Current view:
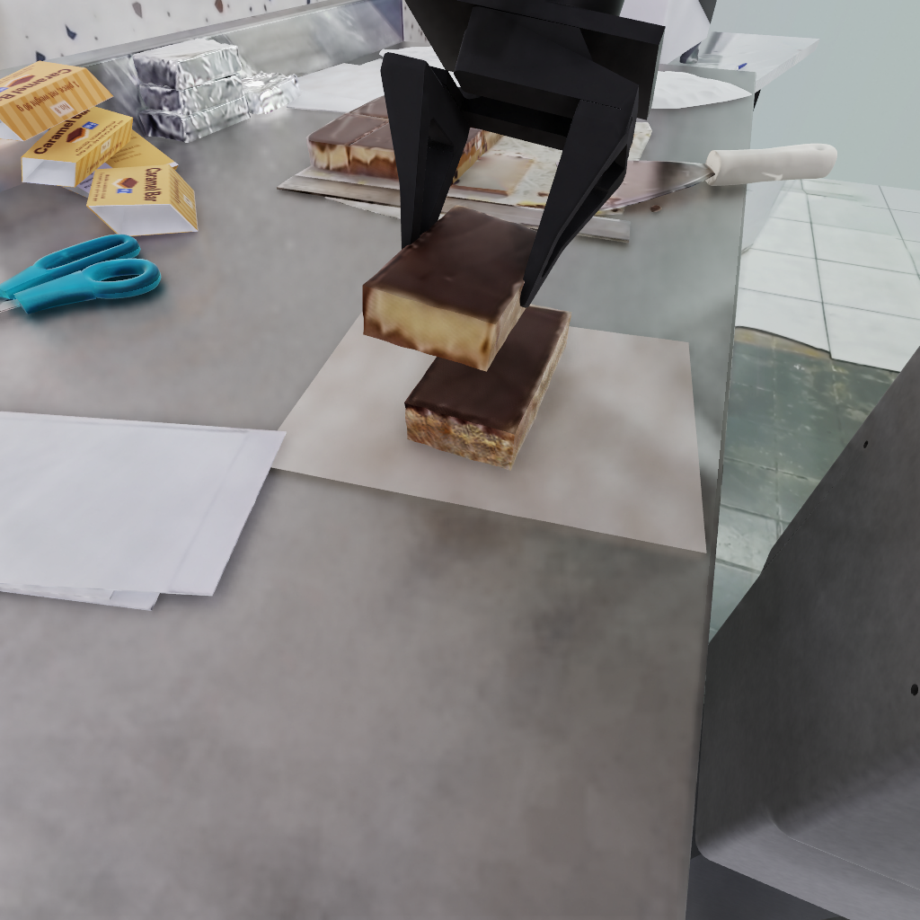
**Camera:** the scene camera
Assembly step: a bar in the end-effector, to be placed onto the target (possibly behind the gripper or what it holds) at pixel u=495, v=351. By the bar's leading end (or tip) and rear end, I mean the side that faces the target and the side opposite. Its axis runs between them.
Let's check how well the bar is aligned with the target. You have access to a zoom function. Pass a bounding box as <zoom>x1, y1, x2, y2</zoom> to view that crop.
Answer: <zoom>300, 100, 700, 500</zoom>
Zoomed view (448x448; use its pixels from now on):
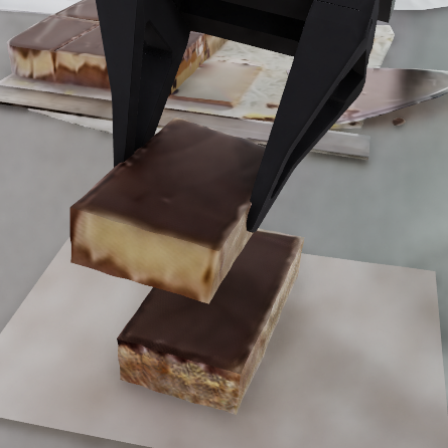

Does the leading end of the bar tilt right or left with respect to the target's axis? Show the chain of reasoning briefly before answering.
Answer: Leading end at (183, 226)
20 mm back along its center line: (189, 182)
If it were straight, that would be at (184, 182)
The difference has a component of 5.4 px right
At about 2.45 px/mm, that's 5.4 / 2.45 = 2.2 mm
Its rear end leans asin(2.2 / 20) = 6° that way, so its leading end points left
So: left

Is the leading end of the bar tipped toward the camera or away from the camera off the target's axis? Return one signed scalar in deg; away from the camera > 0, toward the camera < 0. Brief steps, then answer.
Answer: If it were straight, the bar would be seen about 60° from end-on
It's seen about 60° from end-on
Its rear end leans 60 - 60 = 0°
So: 0

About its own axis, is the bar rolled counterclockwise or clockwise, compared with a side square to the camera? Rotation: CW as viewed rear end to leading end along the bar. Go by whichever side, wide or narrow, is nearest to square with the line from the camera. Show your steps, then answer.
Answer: Across its leading end, its midline runs from (124, 207) to (245, 246)
Square to the camera, that would run from (118, 216) to (248, 235)
So it's rolled about 18° clockwise
So: clockwise

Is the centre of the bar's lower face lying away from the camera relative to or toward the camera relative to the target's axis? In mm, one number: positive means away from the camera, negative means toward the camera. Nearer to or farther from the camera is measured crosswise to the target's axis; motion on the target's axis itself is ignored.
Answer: 1.3

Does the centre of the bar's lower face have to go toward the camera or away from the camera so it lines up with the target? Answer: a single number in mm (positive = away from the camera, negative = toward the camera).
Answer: -1.3
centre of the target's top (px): (218, 281)
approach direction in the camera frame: [-0.01, 0.70, 0.72]
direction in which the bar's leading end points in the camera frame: [-0.12, 0.68, 0.73]
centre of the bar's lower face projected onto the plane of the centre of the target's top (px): (182, 278)
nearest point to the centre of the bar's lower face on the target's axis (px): (222, 229)
